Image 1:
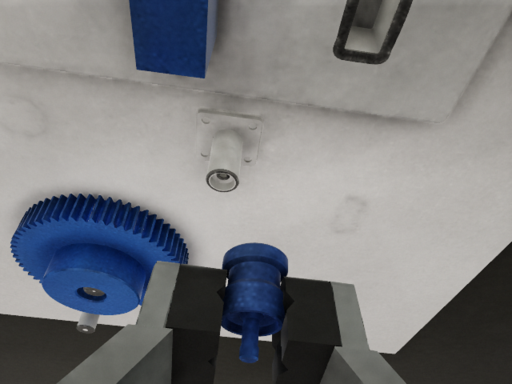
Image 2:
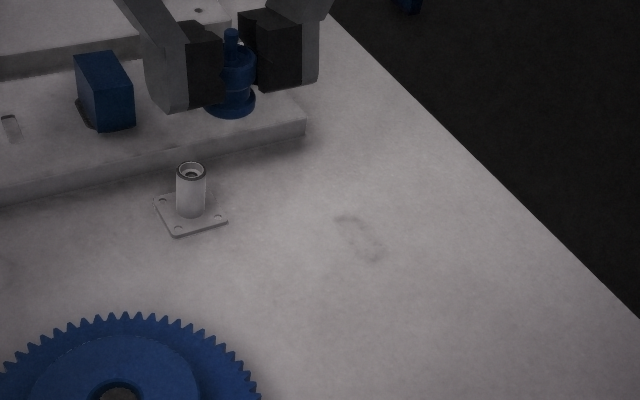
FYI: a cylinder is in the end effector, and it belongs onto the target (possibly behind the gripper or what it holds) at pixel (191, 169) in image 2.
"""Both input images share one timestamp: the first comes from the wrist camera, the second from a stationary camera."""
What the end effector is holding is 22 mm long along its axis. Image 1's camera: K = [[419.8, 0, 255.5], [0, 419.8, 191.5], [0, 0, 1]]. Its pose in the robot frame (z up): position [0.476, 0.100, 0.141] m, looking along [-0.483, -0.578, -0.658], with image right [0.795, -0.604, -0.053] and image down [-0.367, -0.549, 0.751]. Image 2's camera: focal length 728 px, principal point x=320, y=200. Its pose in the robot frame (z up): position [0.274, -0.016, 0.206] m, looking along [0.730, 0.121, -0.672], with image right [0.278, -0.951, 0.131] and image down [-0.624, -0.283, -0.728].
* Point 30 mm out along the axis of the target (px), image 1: x=206, y=289
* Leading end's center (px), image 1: x=255, y=259
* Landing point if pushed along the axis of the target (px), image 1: x=260, y=189
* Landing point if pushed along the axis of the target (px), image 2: x=224, y=163
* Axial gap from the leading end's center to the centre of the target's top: 20.8 mm
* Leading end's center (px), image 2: x=228, y=104
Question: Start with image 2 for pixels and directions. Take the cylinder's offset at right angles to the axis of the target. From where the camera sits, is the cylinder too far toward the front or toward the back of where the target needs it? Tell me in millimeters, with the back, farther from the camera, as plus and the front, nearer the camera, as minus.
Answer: +3.1 mm
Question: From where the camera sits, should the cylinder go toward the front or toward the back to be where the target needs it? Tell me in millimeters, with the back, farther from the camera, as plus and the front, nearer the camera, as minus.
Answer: -3.1 mm
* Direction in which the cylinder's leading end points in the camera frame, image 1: [0.05, -0.75, 0.66]
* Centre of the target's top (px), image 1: x=222, y=182
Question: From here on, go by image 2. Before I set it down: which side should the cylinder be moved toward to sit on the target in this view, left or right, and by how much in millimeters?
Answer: Left, 9.3 millimeters
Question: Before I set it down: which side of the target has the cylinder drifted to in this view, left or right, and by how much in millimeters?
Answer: Right, 9.3 millimeters
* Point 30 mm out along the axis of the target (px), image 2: x=192, y=80
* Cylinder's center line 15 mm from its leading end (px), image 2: x=231, y=56
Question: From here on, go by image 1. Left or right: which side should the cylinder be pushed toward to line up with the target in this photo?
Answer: left
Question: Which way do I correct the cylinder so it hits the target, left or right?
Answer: left
